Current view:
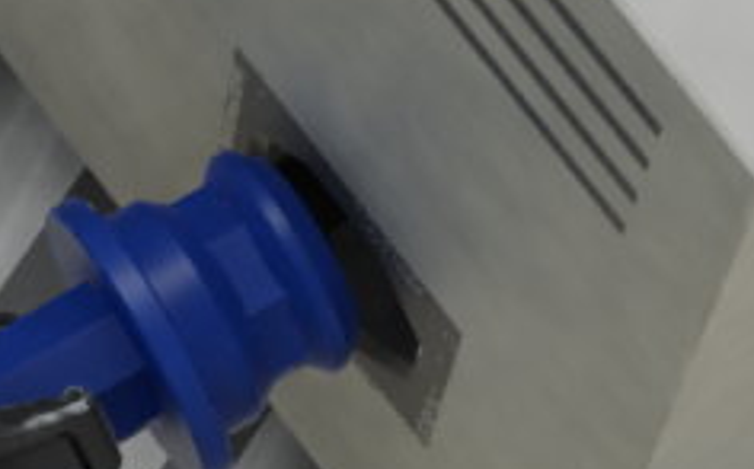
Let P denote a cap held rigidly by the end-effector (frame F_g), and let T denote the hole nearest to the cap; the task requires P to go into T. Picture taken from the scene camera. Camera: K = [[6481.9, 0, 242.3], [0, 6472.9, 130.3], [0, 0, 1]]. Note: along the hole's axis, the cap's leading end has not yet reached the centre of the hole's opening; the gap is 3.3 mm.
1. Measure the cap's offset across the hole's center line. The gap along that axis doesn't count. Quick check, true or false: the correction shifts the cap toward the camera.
False

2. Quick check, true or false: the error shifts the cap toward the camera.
True

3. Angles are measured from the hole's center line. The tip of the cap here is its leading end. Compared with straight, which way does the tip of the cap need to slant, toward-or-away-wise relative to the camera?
Away from the camera

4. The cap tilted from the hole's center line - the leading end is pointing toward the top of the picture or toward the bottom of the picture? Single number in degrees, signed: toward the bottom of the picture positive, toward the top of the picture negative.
4

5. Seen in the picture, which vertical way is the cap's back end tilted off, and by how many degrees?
Up, 4°

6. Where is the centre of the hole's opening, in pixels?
(333, 256)

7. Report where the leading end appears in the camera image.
(308, 245)

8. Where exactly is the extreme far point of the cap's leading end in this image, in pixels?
(292, 257)

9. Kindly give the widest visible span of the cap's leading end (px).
237

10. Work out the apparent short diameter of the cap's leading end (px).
41

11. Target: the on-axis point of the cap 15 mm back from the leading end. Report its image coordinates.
(129, 347)

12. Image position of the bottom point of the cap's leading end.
(367, 347)

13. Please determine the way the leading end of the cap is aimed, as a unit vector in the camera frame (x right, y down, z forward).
[0.86, -0.49, 0.17]

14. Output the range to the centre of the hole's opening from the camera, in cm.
47.7 cm

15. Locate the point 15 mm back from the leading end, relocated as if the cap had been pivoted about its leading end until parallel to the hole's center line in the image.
(141, 359)

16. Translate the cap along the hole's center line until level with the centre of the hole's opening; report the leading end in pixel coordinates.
(345, 220)
